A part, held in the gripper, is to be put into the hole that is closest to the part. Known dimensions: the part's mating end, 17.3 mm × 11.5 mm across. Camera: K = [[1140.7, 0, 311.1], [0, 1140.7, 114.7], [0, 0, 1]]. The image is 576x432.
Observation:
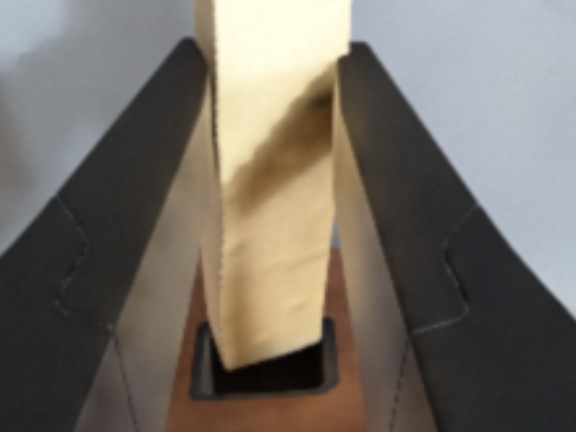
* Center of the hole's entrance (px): (264, 357)
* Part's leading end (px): (263, 331)
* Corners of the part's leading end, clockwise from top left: (204, 317), (297, 290), (323, 346), (226, 376)
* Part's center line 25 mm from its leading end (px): (262, 229)
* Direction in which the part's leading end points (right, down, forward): [-0.03, 0.71, 0.70]
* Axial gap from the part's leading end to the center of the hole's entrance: 5 mm
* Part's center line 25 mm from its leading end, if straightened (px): (257, 210)
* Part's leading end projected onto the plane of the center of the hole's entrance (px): (264, 353)

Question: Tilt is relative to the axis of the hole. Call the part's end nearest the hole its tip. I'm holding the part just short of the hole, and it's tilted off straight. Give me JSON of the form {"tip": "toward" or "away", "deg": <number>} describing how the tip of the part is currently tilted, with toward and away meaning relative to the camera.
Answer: {"tip": "away", "deg": 9}

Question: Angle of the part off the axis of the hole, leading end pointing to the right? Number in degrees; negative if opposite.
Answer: -1

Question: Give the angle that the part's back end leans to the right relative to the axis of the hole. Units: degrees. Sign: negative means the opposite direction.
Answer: 1

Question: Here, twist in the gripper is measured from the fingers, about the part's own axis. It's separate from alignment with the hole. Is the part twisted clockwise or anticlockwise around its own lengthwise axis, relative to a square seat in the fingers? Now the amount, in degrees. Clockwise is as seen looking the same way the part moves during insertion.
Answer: Anticlockwise, 21°

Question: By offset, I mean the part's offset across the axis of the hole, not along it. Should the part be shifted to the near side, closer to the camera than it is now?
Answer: Yes

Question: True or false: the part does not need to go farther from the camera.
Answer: True

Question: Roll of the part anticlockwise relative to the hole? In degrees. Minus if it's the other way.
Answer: 18
